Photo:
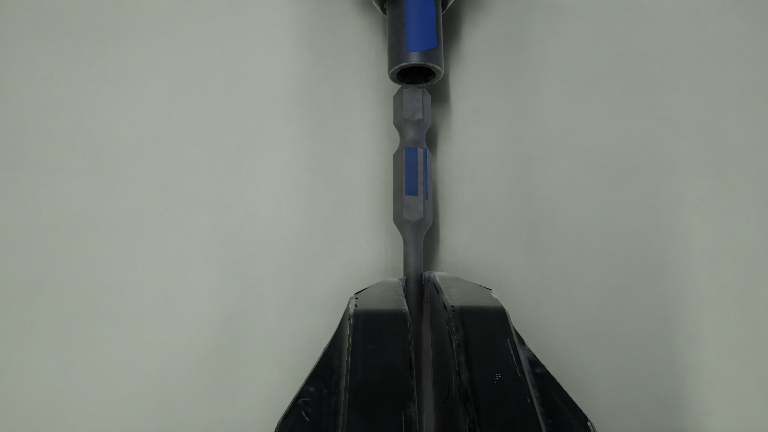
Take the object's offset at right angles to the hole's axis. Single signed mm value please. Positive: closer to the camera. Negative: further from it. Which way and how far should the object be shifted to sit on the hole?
3
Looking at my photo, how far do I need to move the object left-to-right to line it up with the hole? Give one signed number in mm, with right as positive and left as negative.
+1 mm
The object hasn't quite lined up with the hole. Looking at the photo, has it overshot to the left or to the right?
It has overshot to the left.
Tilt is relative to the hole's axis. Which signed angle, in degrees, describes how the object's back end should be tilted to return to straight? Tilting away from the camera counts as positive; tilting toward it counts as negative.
+2°
